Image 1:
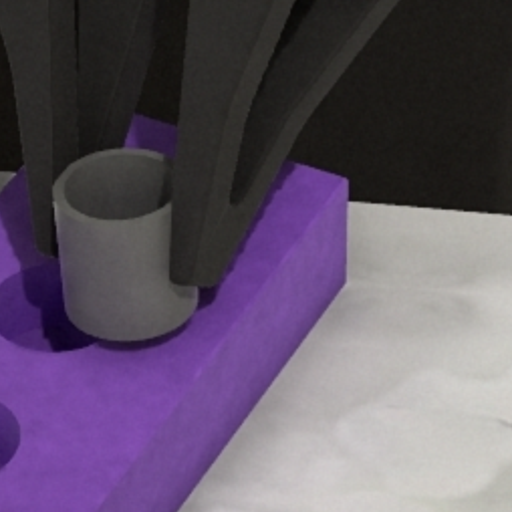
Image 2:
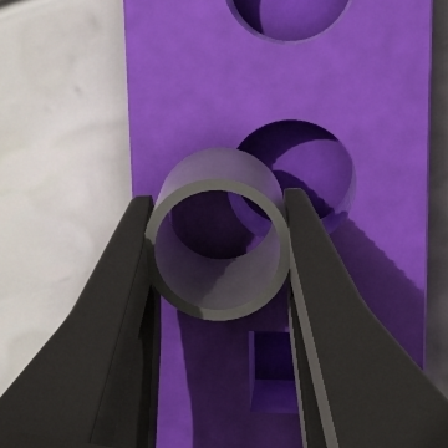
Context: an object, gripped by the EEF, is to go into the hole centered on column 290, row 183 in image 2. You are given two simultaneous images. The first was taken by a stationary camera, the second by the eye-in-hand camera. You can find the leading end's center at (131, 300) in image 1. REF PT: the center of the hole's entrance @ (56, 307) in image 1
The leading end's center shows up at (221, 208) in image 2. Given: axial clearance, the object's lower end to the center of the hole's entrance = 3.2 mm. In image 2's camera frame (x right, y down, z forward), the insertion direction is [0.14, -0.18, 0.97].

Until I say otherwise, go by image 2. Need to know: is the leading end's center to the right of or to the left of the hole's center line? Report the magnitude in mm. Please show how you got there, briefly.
Leading end at (221, 208), hole at (290, 183)
Gap along the axis ≈ 3.2 mm
Pushed straight in, it lands at (222, 204)
Its miss has a component of 67.7 px to the left
Scale that way ≈ 5.42 px/mm
Offset = 67.7 / 5.42 = 12.5 mm
Answer: left, 12.5 mm
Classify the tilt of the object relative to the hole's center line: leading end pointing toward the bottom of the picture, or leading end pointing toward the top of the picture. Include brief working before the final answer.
Leading end at (221, 208)
20 mm back along its center line: (217, 242)
If it were straight, that would be at (207, 239)
The difference has a component of 3.2 px toward the bottom of the picture
At about 6.06 px/mm, that's 3.2 / 6.06 = 0.5 mm
Its tail end leans asin(0.5 / 20) = 1° that way, so its leading end points toward the top of the picture
Answer: up
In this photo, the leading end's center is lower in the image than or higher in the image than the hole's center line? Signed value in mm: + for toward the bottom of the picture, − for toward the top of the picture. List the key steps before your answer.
Leading end at (221, 208), hole at (290, 183)
Gap along the axis ≈ 3.2 mm
Pushed straight in, it lands at (222, 204)
Its miss has a component of 23.2 px toward the bottom of the picture
Scale that way ≈ 5.27 px/mm
Offset = 23.2 / 5.27 = 4.4 mm
Answer: 4.4
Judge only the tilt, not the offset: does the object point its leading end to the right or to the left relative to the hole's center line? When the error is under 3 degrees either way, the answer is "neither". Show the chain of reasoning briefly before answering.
Leading end at (221, 208)
20 mm back along its center line: (217, 242)
If it were straight, that would be at (207, 239)
The difference has a component of 10.0 px to the right
At about 6.25 px/mm, that's 10.0 / 6.25 = 1.6 mm
Its tail end leans asin(1.6 / 20) = 5° that way, so its leading end points to the left
Answer: left
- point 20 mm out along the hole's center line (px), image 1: (52, 217)
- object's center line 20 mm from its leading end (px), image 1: (122, 206)
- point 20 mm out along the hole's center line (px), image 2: (287, 210)
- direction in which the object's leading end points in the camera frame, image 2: [0.06, -0.21, 0.98]
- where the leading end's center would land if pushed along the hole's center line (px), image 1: (131, 314)
